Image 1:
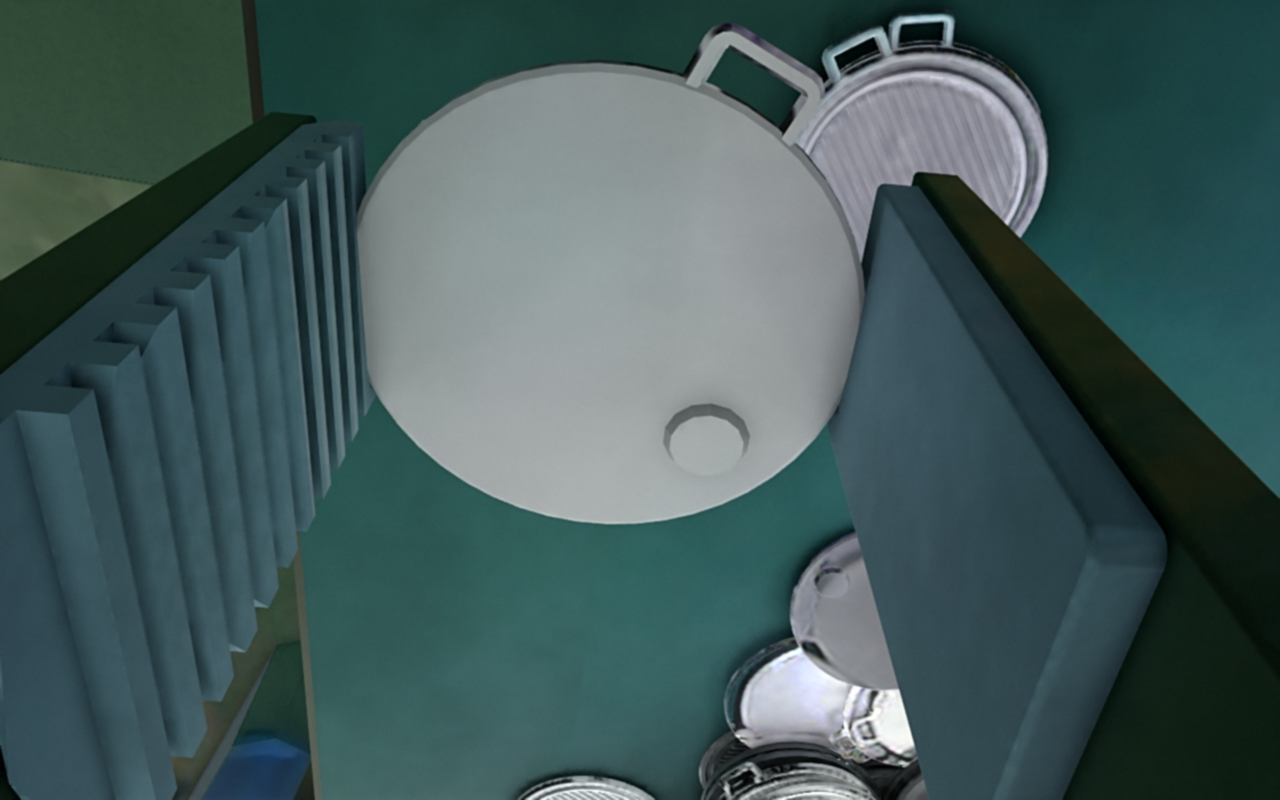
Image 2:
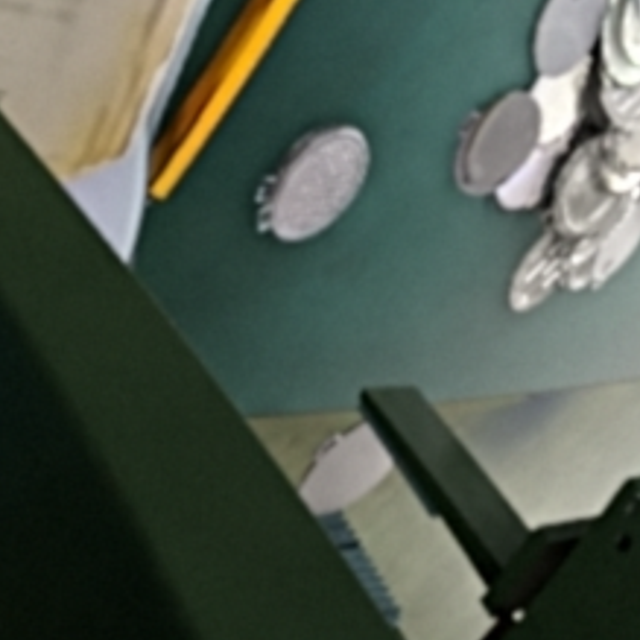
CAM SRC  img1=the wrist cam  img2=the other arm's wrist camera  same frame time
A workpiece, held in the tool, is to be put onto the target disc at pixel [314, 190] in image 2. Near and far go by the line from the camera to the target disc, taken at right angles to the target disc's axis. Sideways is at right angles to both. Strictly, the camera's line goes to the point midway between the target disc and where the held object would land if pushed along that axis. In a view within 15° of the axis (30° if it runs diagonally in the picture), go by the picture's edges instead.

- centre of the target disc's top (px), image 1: x=906, y=172
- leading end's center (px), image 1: x=617, y=297
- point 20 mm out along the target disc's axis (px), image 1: x=933, y=225
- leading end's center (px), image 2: x=349, y=460
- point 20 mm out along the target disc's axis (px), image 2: x=348, y=226
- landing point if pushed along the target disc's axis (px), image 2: x=227, y=296
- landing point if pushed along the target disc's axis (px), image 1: x=647, y=43
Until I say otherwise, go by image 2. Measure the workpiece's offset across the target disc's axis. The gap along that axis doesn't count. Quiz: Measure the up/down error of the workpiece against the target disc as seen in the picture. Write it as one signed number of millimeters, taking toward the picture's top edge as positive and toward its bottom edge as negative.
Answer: -44.2 mm
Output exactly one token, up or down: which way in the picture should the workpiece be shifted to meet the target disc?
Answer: up
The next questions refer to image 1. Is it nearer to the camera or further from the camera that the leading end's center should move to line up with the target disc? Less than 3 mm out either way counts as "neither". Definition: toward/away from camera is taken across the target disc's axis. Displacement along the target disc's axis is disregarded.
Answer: further
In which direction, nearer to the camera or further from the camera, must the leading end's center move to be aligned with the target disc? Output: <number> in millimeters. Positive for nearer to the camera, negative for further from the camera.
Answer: -30.8
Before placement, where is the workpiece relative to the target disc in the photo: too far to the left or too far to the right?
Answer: It's too far to the left.
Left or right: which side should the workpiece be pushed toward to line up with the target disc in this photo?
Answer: right
